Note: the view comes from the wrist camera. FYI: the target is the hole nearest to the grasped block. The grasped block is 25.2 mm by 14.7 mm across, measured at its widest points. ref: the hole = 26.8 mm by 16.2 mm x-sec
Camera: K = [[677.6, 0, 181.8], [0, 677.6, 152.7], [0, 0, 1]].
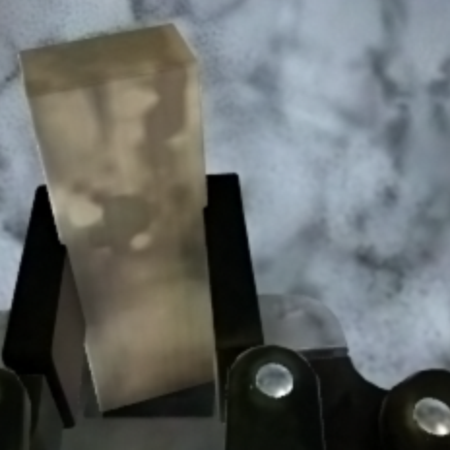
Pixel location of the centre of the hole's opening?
[151, 385]
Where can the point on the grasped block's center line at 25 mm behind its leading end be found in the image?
[140, 288]
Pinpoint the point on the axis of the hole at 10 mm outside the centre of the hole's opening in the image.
[146, 352]
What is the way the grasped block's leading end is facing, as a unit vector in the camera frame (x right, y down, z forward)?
[0.07, 0.81, 0.59]
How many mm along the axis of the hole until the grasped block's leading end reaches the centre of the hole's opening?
1.8 mm
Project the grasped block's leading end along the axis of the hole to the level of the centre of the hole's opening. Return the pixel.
[153, 374]
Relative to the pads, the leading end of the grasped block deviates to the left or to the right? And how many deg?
0°
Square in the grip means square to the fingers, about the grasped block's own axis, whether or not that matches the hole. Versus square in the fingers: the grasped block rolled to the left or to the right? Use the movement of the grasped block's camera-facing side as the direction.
Right
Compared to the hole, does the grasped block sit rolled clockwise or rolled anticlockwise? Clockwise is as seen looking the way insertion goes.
Anticlockwise
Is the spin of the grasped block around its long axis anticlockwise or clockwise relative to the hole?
Anticlockwise
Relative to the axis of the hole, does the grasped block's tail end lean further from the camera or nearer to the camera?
Nearer
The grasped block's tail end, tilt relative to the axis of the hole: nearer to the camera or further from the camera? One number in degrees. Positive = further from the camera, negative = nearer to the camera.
-5
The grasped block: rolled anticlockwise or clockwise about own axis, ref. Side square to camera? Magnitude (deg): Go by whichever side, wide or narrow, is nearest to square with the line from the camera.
6° anticlockwise
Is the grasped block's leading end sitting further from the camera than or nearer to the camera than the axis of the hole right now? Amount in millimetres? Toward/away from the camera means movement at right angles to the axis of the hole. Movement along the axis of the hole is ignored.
2.9 mm further
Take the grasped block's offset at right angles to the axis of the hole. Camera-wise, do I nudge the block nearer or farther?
nearer
